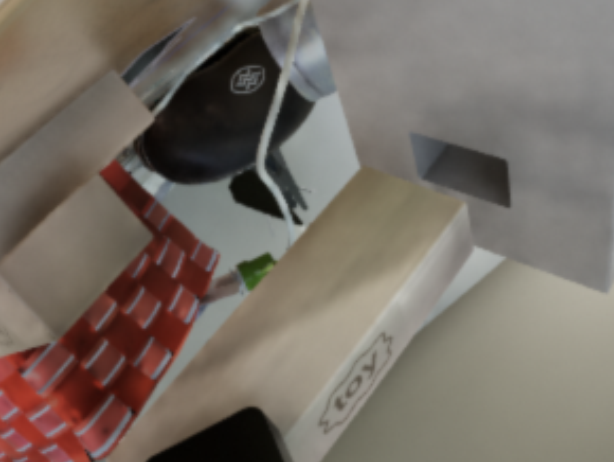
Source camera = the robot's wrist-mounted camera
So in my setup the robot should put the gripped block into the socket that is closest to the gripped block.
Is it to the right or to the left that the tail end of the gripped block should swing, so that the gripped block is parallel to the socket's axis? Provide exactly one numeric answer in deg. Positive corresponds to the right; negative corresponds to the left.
0.2
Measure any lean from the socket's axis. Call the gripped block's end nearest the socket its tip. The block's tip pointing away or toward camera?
toward
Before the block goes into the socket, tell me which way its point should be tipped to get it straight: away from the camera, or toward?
Away
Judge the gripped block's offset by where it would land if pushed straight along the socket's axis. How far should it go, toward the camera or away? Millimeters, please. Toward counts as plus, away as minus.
-9.1 mm
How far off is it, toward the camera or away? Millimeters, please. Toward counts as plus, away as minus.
+9.1 mm
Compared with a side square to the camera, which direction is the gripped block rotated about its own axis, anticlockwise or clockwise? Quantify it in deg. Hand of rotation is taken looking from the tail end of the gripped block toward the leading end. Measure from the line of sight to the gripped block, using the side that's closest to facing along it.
Anticlockwise, 32.5°
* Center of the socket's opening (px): (459, 170)
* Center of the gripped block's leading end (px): (418, 206)
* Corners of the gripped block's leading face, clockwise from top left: (362, 163), (467, 201), (475, 250), (377, 211)
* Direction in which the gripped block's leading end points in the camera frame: [0.56, -0.66, 0.50]
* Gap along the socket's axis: 19.9 mm
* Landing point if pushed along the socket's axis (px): (467, 144)
